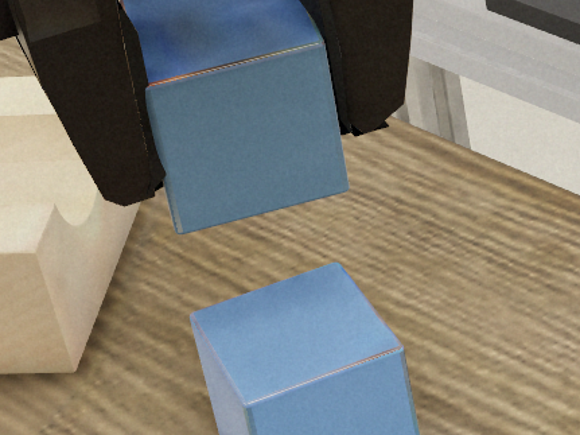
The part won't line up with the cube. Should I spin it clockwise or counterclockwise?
Spin it 8° counterclockwise.

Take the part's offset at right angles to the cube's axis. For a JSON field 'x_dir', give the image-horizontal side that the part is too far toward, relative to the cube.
left

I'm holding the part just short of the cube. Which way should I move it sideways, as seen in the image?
Right.

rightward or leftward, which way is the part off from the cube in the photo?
leftward

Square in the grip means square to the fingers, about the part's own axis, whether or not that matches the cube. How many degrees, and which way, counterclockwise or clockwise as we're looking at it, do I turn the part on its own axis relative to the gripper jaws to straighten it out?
7 degrees counterclockwise

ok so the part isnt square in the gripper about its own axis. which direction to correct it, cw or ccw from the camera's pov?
ccw

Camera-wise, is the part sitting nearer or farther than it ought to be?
farther
